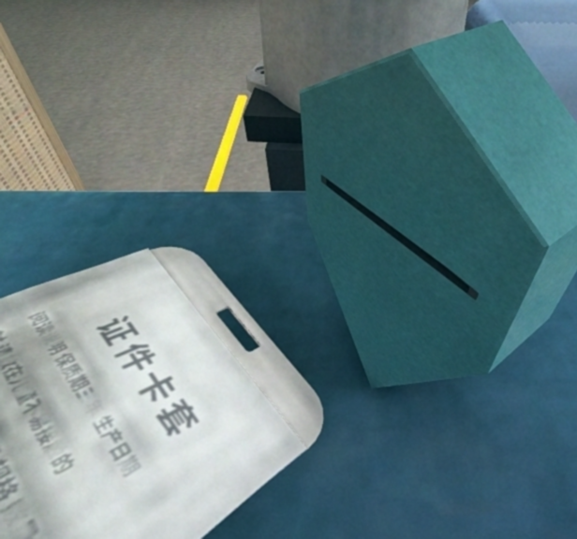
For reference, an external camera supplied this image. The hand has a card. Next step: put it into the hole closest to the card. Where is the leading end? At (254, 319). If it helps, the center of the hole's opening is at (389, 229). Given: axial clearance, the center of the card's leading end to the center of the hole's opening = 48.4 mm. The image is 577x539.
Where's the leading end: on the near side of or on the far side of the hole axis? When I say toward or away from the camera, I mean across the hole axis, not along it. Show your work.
Leading end at (254, 319), hole at (389, 229)
Gap along the axis ≈ 48.4 mm
Pushed straight in, it lands at (411, 228)
Its miss has a component of 20.1 px to the near side
Scale that way ≈ 2.08 px/mm
Offset = 20.1 / 2.08 = 9.7 mm
Answer: Near side
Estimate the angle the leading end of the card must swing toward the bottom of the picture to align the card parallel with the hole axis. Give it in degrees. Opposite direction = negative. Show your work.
Leading end at (254, 319)
30 mm back along its center line: (109, 395)
If it were straight, that would be at (112, 402)
The difference has a component of 7.7 px toward the top of the picture
At about 5.61 px/mm, that's 7.7 / 5.61 = 1.4 mm
Its rear end leans asin(1.4 / 30) = 3° that way, so its leading end points toward the bottom of the picture
Answer: -3
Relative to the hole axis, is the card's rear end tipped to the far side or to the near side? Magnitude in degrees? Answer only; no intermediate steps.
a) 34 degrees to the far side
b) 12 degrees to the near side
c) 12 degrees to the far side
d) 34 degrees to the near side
b
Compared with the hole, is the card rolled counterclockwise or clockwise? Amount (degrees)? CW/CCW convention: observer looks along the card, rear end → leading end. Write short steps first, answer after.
Across its leading end, its midline runs from (194, 250) to (326, 403)
Matched to the hole, that would run from (194, 262) to (329, 392)
So it's rolled about 9° clockwise
Answer: 9 degrees clockwise
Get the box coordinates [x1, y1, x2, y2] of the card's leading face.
[194, 248, 326, 404]
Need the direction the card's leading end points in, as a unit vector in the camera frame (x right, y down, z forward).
[0.68, -0.36, 0.64]
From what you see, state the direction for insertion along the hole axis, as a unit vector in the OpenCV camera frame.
[0.76, -0.45, 0.47]
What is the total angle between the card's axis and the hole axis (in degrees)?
12
